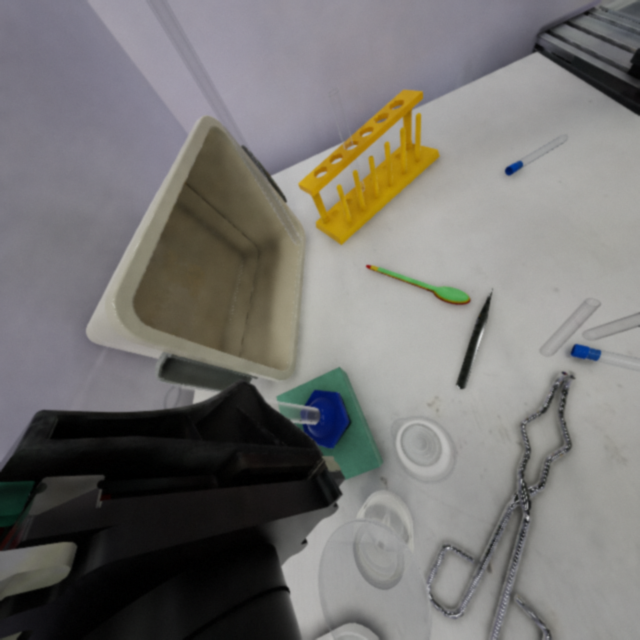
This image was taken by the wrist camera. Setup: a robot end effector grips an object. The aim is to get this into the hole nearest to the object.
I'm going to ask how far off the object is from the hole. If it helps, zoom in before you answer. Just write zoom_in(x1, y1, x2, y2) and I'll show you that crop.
zoom_in(140, 290, 410, 560)
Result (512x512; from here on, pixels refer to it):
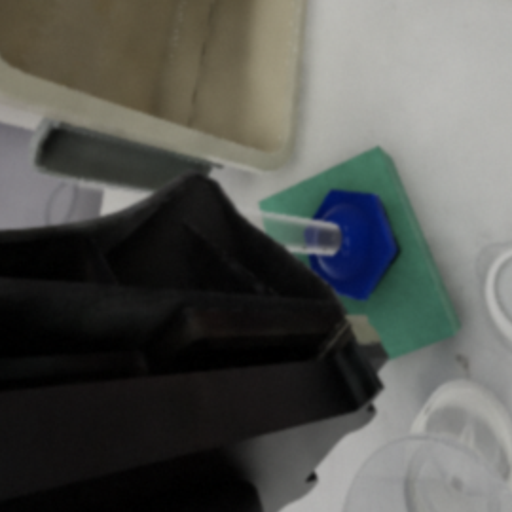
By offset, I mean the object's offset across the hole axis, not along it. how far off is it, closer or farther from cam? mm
closer, 6.3 mm
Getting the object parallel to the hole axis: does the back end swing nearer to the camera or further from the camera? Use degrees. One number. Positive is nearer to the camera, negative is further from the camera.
+15.3
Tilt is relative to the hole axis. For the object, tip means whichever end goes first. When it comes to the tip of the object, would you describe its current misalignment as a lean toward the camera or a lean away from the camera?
Toward
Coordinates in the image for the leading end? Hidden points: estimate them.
(349, 241)
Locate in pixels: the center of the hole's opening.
(350, 242)
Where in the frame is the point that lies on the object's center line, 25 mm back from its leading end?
(321, 237)
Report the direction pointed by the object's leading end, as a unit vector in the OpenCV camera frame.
[0.58, 0.38, 0.72]
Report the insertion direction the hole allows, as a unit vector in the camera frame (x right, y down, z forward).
[0.35, 0.41, 0.84]
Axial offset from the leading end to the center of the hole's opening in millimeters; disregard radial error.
Unclear from this far: roughly 6 to 35 mm. A closer look would settle it.
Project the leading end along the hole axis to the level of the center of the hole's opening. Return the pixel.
(360, 242)
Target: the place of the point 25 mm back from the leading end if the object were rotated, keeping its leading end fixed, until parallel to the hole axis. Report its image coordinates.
(333, 238)
